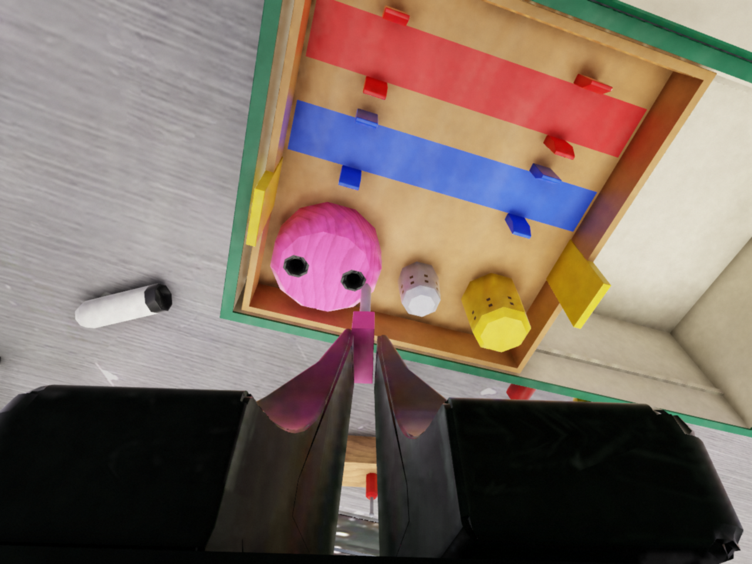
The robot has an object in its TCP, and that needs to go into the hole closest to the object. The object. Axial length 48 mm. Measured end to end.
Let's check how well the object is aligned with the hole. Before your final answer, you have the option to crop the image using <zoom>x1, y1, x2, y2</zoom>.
<zoom>320, 240, 420, 340</zoom>
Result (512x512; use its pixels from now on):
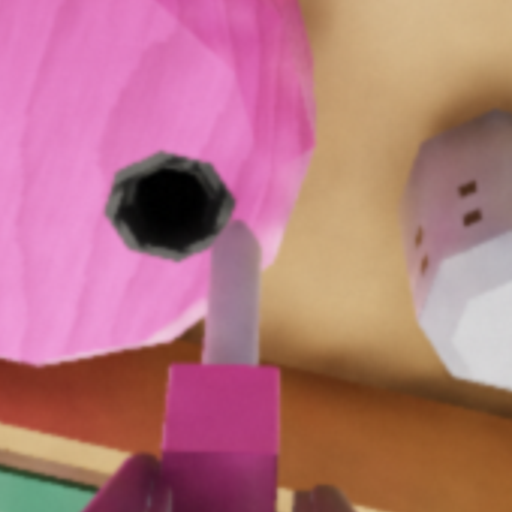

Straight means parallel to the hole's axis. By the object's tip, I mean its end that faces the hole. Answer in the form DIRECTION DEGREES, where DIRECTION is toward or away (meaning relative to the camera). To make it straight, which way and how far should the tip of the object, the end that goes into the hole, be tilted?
toward 5

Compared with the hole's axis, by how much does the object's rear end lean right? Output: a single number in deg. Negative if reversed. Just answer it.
-1

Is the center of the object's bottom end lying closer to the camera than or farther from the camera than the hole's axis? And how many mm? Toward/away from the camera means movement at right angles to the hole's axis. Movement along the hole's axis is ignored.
Farther, 0.3 mm

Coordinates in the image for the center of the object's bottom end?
x=237, y=227

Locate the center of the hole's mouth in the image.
x=170, y=207

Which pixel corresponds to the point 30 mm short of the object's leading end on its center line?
x=225, y=436

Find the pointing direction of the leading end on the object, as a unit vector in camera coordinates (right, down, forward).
[0.01, -0.47, 0.88]

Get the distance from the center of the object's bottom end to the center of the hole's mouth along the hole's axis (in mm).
1.9 mm

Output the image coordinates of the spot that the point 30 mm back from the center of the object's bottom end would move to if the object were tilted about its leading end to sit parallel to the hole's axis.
x=230, y=468

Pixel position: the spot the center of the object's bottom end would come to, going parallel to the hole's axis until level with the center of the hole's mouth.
x=238, y=214

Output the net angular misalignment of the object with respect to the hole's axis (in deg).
5 deg
